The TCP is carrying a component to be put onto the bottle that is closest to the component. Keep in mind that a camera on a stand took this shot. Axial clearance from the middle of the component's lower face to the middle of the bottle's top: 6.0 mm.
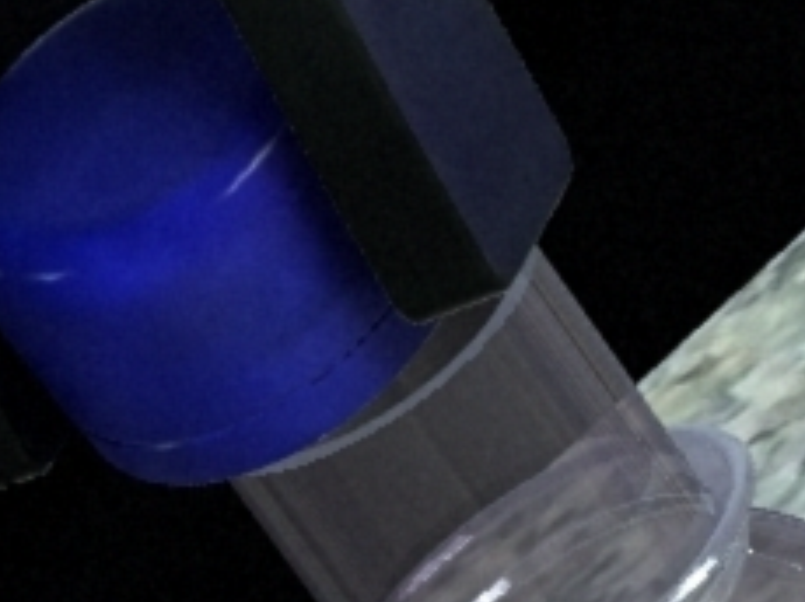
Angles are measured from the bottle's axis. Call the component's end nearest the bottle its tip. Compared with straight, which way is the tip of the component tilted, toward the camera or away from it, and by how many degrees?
Away from the camera, 15°
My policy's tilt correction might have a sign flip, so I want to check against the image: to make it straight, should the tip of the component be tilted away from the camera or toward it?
The tip should be tilted toward the camera.
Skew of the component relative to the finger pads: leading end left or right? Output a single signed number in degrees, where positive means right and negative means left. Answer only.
0
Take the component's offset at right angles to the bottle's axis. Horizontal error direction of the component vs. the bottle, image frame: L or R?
L
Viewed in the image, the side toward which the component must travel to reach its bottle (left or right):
Right
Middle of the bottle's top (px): [371, 347]
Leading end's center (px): [278, 305]
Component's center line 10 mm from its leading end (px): [196, 208]
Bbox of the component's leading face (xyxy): [84, 128, 475, 487]
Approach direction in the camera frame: [0.52, 0.76, 0.38]
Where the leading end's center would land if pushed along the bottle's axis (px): [329, 375]
